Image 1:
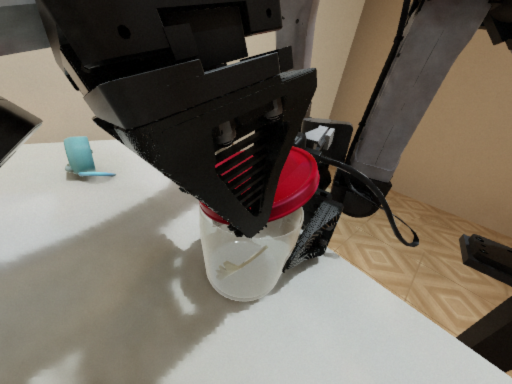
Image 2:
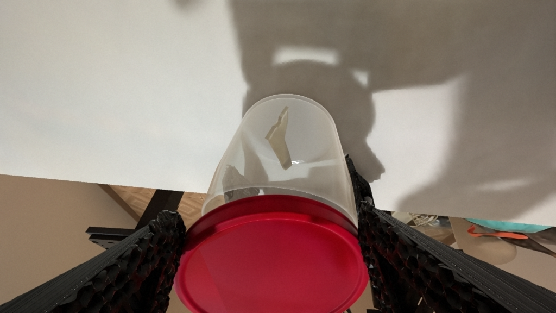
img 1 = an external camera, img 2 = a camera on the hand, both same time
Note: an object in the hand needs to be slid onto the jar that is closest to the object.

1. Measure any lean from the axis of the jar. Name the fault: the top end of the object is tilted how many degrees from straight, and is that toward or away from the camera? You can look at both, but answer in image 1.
8.9 degrees toward the camera

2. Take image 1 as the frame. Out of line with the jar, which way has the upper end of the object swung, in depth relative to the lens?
Toward the lens

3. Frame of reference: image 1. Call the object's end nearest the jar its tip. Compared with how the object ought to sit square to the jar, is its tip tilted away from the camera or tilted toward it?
Away from the camera

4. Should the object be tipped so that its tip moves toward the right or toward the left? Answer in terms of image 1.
Its tip should move toward the left.

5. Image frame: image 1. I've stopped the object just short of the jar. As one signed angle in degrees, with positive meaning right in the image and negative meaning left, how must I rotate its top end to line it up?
20.0°

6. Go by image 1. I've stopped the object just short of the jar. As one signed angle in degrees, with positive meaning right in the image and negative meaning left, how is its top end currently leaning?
-20.0°
